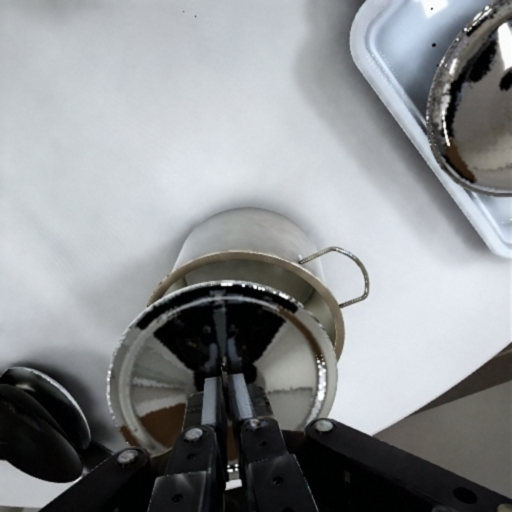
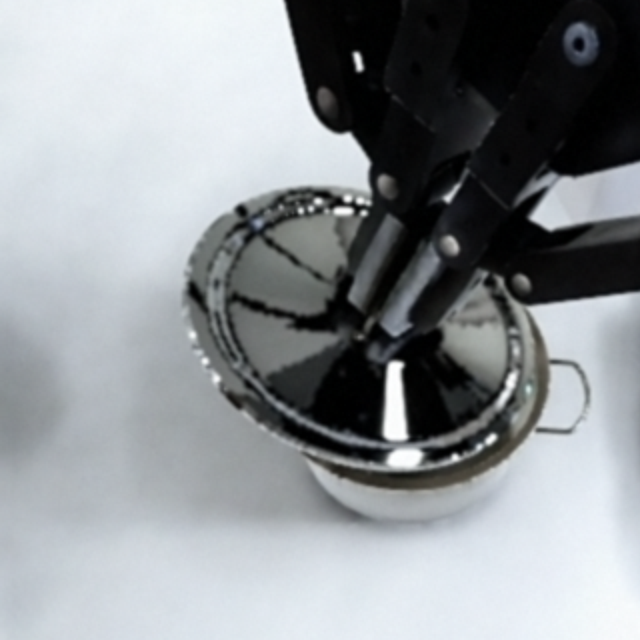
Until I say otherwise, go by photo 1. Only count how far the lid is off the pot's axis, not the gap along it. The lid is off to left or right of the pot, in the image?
Left
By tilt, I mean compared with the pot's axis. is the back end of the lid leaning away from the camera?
no
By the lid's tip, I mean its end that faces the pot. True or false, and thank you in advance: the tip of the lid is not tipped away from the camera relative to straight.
False
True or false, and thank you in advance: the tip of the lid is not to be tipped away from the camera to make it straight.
True
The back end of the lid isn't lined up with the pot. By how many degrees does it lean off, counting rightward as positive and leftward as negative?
+7.4°
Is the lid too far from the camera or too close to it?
Too far from the camera, by 6.9 mm.
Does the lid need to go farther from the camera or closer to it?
Closer to the camera, by 6.9 mm.
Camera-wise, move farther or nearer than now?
Nearer
